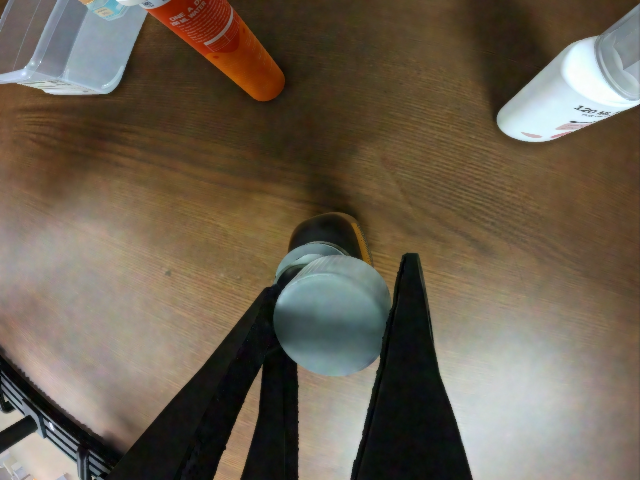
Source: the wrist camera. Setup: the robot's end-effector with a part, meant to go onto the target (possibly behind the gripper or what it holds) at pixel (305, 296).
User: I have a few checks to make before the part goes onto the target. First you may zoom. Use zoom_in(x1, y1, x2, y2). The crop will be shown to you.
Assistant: zoom_in(240, 210, 490, 460)
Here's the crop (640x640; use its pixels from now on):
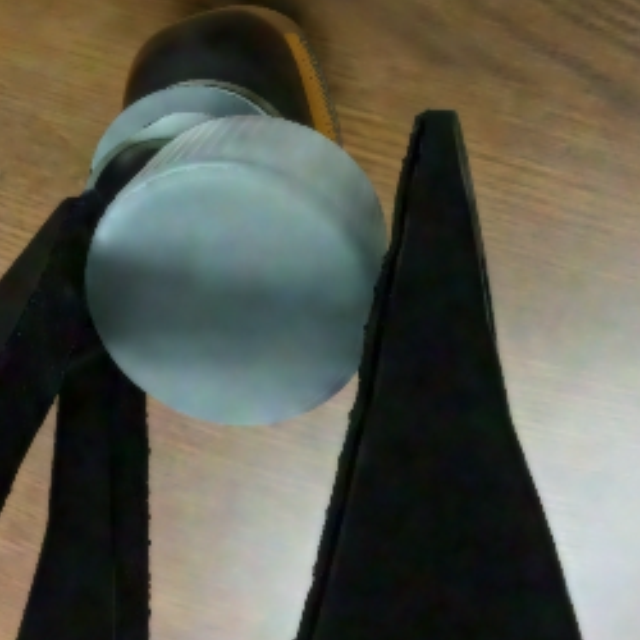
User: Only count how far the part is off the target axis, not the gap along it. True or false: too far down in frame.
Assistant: True
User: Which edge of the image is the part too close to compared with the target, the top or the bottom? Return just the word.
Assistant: bottom
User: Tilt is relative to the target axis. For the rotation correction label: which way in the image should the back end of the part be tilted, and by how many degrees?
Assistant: Right, 3°
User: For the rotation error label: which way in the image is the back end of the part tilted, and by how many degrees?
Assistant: Left, 3°
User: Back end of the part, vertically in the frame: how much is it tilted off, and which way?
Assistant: 7°, down
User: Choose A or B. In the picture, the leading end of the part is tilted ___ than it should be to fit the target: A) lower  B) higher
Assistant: B
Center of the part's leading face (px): (255, 242)
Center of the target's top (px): (167, 220)
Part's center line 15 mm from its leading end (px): (227, 300)
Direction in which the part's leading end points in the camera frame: [0.24, -0.19, 0.95]
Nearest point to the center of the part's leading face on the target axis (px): (159, 229)
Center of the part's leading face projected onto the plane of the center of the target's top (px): (260, 232)
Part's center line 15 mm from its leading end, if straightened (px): (236, 283)
